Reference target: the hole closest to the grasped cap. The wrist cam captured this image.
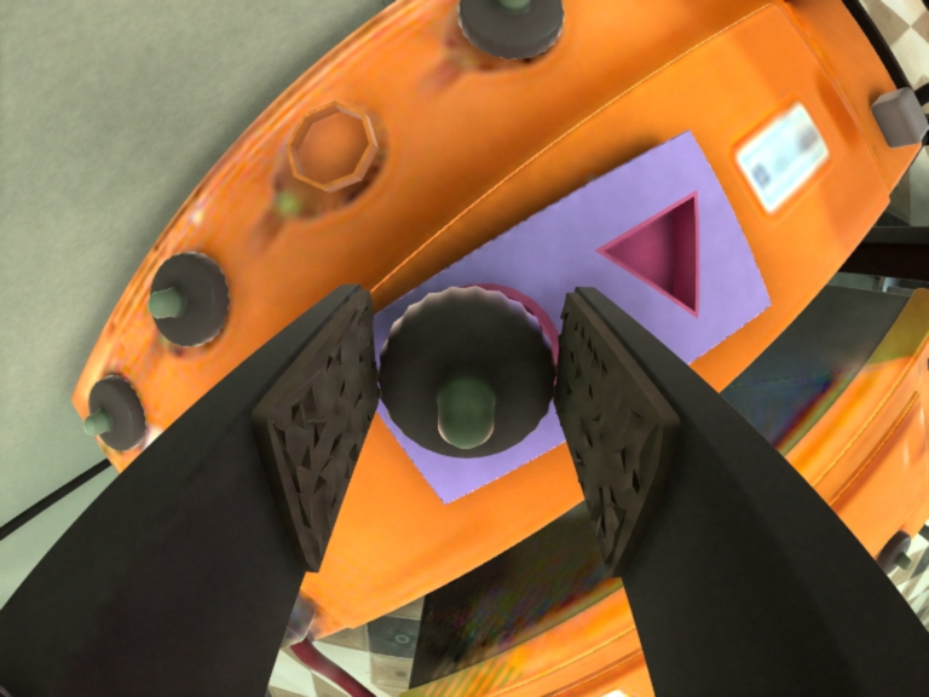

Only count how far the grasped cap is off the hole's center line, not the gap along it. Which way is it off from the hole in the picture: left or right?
Left

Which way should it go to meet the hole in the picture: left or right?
Right

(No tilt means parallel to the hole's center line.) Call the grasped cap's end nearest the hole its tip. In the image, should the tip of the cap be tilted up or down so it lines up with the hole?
down

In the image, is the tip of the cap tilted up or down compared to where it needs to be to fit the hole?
up

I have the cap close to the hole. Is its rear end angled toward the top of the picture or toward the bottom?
Bottom

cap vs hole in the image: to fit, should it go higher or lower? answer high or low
low
